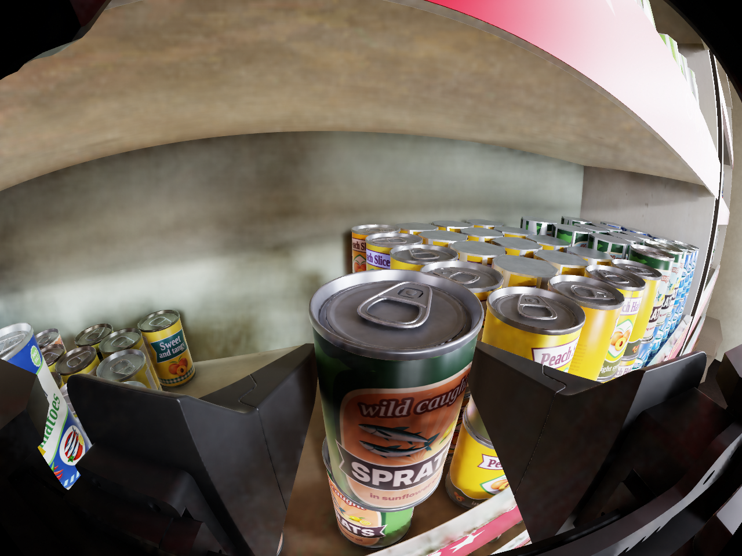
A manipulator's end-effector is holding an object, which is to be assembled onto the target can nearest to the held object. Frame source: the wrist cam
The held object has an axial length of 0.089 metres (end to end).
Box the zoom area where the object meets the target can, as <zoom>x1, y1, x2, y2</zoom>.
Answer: <zoom>190, 160, 570, 540</zoom>
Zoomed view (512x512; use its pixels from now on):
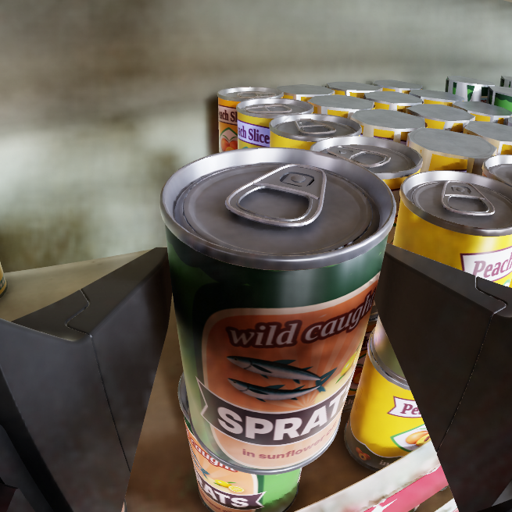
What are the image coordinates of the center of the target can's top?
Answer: x=248, y=386
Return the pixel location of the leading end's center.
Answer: x=265, y=410
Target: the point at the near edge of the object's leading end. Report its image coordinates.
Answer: x=264, y=475
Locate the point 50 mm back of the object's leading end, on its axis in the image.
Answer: x=271, y=314
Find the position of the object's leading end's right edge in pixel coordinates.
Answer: x=339, y=408
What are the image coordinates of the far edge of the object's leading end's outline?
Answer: x=265, y=355
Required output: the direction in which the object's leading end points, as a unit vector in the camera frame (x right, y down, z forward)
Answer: [0.00, 0.92, 0.38]
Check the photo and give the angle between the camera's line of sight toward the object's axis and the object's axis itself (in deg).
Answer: 33 degrees
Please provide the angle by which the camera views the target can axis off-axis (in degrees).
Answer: 39 degrees
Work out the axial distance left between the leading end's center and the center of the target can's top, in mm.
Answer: 2 mm
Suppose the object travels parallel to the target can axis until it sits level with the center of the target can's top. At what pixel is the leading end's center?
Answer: x=264, y=413
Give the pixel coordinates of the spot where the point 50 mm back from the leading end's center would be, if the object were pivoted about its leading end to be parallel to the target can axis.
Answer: x=269, y=308
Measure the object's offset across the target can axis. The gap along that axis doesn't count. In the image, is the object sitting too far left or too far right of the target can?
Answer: Right
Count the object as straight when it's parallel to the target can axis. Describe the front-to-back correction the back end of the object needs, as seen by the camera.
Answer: Leaning away from the camera
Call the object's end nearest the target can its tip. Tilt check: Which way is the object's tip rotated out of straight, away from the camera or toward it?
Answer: The tip is rotated 3° away from the camera.
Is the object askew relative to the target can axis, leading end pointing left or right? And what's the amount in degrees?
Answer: Left, 1 degree
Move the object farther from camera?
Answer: Yes
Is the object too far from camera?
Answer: No
